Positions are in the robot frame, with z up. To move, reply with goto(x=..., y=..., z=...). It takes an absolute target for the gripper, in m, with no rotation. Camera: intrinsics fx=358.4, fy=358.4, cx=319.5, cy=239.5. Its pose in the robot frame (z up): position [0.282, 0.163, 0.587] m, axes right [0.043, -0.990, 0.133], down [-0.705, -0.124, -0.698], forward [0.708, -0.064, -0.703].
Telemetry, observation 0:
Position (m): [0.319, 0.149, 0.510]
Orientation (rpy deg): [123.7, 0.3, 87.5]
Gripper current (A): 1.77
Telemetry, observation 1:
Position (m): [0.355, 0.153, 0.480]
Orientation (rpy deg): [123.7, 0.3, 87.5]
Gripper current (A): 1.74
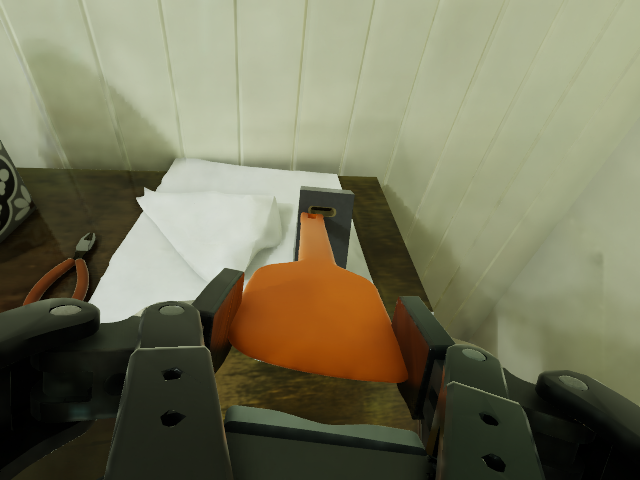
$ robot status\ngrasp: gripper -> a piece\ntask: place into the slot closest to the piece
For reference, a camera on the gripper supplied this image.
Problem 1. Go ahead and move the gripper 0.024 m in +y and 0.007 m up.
goto(x=0.355, y=0.177, z=0.487)
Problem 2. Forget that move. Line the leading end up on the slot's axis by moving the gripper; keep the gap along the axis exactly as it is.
goto(x=0.358, y=0.144, z=0.485)
